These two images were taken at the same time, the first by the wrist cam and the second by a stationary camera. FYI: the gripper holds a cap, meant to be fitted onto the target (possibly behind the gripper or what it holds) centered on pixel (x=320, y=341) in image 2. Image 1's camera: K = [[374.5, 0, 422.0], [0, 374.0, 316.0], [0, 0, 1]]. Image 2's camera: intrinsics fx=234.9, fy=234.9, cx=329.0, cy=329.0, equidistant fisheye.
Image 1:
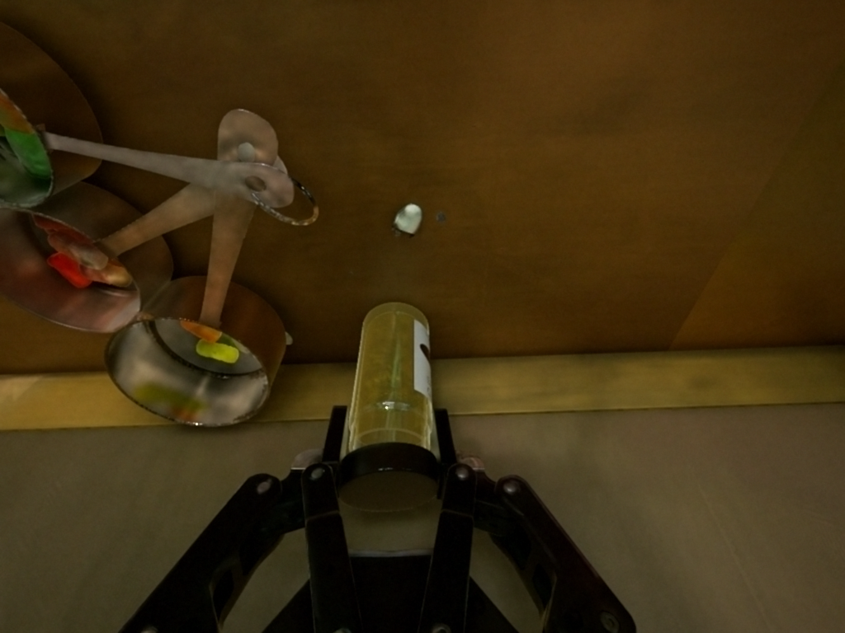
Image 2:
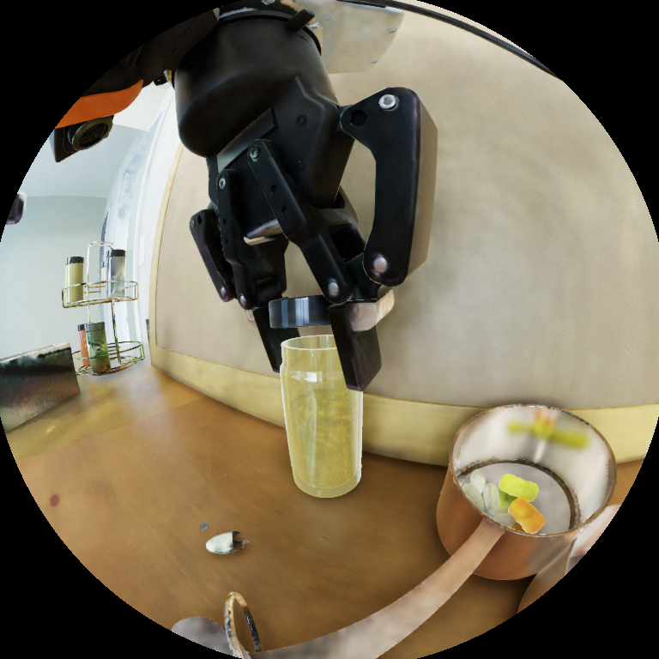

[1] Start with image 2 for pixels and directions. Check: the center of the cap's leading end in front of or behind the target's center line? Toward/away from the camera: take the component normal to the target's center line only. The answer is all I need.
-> In front

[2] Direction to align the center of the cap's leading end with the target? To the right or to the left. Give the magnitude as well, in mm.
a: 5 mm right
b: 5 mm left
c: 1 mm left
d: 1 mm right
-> d

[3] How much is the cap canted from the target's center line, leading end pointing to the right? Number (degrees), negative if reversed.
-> +2.0

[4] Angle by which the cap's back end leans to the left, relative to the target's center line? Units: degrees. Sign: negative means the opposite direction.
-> +2.0
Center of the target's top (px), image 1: [389, 449]
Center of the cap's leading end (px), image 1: [388, 465]
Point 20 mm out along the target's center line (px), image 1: [387, 492]
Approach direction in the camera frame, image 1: [-0.02, -0.67, 0.75]
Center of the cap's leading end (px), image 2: [316, 323]
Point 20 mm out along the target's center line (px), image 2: [318, 300]
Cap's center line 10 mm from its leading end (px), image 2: [314, 302]
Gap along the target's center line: 9 mm
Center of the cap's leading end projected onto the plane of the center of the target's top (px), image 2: [317, 342]
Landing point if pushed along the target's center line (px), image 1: [389, 447]

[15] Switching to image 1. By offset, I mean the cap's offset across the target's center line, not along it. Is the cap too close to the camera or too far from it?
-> Too close

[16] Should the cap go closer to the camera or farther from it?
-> Farther
